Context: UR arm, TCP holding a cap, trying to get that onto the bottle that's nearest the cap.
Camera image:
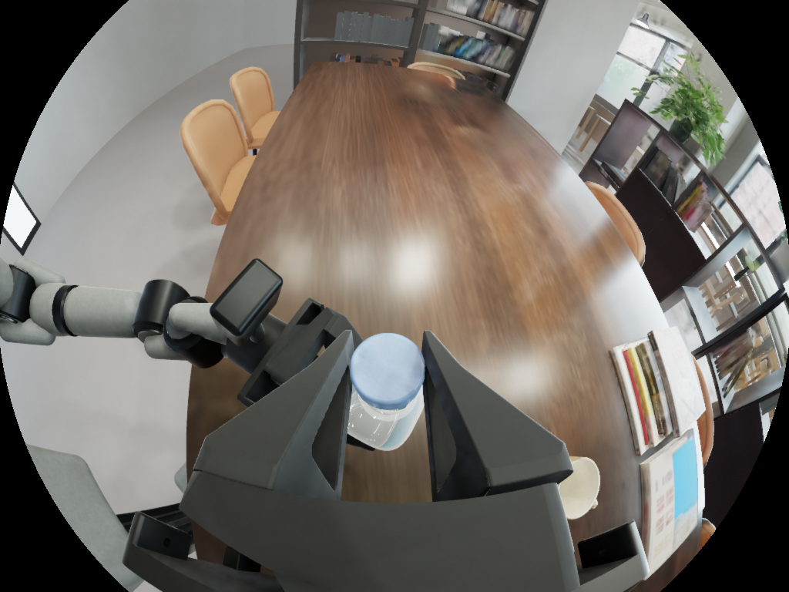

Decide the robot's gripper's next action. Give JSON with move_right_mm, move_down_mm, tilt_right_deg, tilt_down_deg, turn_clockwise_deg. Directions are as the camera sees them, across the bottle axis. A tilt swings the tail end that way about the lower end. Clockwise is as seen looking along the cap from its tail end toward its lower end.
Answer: {"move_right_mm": 4.1, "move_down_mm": 1.6, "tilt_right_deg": 9, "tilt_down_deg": -1, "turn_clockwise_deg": 0}
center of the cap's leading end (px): [387, 376]
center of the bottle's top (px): [393, 385]
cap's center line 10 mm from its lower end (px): [387, 370]
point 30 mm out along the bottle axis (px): [406, 368]
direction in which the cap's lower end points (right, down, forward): [-0.01, 0.51, 0.86]
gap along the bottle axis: 10 mm
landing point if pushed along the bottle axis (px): [384, 381]
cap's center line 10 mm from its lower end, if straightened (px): [391, 370]
